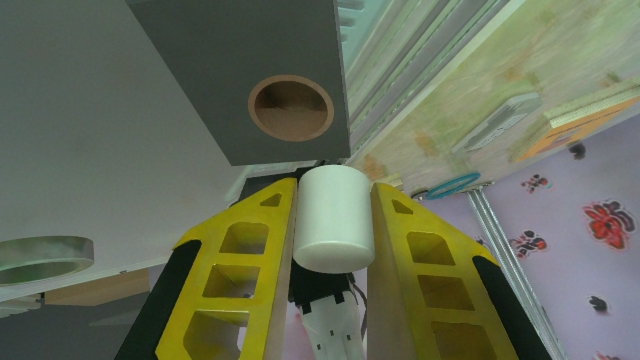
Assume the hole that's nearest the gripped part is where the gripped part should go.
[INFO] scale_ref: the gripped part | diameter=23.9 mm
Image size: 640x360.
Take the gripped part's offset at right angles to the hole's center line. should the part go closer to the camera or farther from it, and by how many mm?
closer to the camera, 5.8 mm

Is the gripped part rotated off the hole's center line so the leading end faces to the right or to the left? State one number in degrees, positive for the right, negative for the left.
-0.5
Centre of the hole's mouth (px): [291, 112]
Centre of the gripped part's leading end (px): [333, 187]
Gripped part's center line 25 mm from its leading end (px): [333, 257]
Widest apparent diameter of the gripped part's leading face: 70 px
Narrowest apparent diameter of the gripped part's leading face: 40 px
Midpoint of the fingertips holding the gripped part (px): [333, 188]
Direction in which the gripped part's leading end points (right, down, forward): [0.03, -0.81, 0.59]
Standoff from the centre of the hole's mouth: 29.2 mm
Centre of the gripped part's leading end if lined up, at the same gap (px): [282, 173]
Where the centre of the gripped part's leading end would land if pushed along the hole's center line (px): [334, 126]
